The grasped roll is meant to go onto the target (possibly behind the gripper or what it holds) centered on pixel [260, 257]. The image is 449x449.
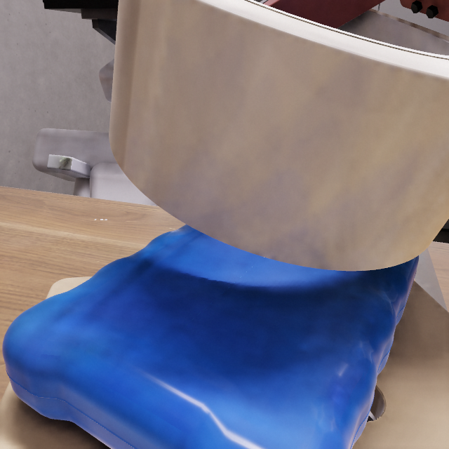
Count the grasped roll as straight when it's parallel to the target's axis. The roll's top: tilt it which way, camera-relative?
Away from the camera.

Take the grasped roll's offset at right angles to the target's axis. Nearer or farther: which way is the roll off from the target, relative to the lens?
Farther

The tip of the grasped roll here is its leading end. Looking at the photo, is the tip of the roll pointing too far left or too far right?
It's pointing too far left.

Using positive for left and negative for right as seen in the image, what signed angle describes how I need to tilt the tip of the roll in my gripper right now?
-14°
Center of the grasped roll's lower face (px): [278, 156]
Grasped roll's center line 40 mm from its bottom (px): [319, 41]
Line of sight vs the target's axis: 61°
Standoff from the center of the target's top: 26.6 mm
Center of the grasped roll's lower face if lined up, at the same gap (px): [265, 180]
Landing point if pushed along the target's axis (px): [273, 222]
